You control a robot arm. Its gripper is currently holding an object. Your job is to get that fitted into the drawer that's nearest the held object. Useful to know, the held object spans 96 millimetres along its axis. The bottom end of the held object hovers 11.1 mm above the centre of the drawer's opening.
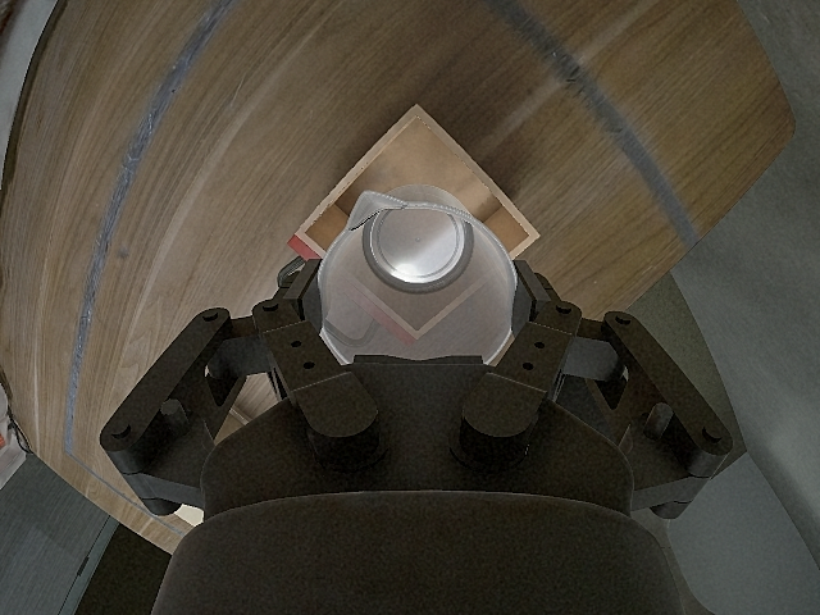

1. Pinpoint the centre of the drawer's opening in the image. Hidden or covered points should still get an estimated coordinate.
(416, 231)

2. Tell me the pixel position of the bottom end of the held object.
(417, 239)

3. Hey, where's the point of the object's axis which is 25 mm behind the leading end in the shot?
(417, 250)

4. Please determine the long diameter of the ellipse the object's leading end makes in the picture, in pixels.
100

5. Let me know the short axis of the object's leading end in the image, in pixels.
96

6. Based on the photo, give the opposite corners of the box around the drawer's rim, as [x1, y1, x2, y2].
[303, 114, 530, 331]

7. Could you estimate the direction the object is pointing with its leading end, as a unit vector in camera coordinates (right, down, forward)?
[0.02, -0.42, 0.91]

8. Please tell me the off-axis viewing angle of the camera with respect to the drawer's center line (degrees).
17

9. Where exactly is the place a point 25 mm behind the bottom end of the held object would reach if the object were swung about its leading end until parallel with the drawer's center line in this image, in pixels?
(417, 253)

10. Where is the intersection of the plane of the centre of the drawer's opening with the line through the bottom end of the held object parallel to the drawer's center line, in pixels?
(418, 233)

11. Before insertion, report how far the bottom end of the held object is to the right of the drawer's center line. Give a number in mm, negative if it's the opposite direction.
1.2

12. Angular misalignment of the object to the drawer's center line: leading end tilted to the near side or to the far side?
far side

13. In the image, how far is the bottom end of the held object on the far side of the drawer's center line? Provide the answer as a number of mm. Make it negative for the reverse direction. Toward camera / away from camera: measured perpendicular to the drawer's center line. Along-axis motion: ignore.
1.1
